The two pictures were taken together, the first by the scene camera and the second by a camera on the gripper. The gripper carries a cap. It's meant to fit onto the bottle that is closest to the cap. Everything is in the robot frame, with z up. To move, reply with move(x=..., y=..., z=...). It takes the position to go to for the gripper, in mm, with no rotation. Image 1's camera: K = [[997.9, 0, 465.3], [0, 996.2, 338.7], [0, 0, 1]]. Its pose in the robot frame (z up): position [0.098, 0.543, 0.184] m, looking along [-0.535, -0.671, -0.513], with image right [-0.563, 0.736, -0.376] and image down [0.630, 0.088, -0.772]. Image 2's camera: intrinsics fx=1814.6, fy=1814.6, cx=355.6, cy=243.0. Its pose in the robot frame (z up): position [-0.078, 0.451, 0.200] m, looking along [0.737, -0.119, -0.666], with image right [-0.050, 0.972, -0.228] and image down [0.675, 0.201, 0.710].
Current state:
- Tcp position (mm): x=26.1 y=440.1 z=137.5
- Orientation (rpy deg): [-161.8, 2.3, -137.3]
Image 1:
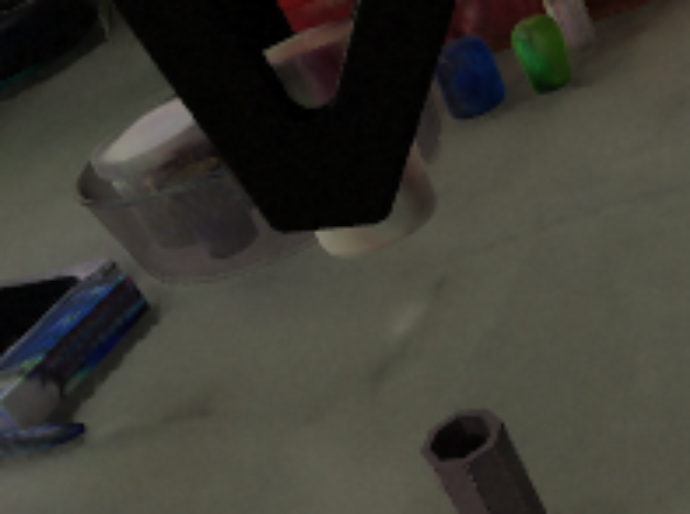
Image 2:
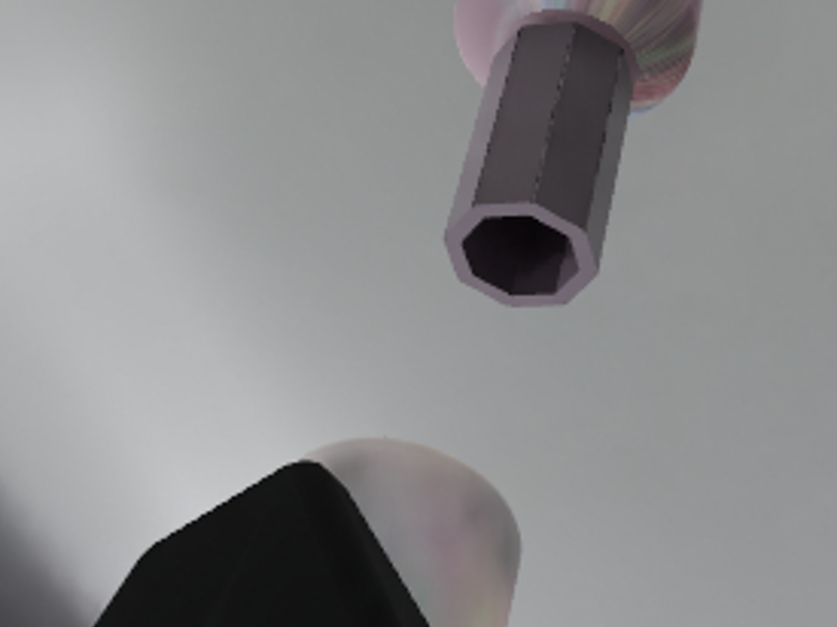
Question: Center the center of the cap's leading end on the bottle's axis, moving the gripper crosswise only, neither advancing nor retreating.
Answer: move(x=33.2, y=443.6, z=137.5)
